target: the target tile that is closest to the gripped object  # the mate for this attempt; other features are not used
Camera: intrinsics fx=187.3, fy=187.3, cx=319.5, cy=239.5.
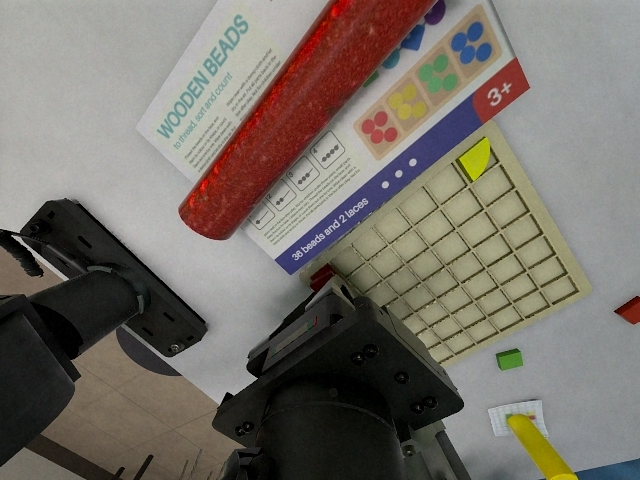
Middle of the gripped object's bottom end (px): (327, 285)
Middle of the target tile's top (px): (326, 279)
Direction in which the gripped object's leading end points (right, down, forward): [0.04, -0.36, 0.93]
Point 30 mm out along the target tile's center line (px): (326, 297)
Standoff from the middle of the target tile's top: 17.5 mm
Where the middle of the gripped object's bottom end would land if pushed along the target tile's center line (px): (327, 276)
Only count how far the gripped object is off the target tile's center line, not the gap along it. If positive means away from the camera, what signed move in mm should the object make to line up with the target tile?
+4.0 mm
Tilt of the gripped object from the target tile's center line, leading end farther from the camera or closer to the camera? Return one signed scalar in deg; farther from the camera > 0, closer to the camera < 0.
-1.6
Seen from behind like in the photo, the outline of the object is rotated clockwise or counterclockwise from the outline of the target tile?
clockwise
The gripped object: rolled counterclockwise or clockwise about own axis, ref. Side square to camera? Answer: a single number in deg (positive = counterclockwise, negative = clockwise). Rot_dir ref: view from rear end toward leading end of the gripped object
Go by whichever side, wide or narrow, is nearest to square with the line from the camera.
35.2
